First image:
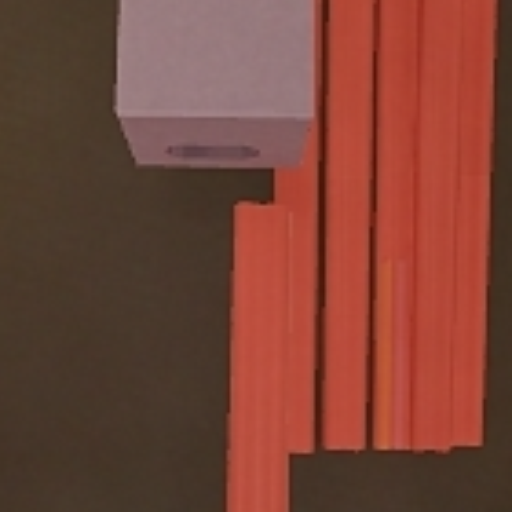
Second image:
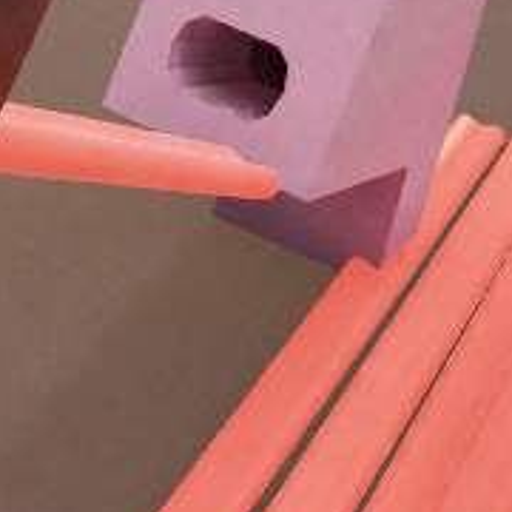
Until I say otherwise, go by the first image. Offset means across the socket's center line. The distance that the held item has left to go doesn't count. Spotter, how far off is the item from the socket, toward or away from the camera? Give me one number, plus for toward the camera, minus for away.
-6.7 mm

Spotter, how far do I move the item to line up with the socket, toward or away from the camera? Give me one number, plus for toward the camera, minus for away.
+6.7 mm

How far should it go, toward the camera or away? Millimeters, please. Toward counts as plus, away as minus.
+6.7 mm

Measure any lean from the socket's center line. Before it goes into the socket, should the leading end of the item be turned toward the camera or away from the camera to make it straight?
toward

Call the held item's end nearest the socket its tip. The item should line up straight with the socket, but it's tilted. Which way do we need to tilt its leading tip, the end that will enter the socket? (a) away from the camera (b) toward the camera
b

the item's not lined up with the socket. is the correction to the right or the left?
to the left

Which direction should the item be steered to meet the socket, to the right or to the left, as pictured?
It should be steered to the left.
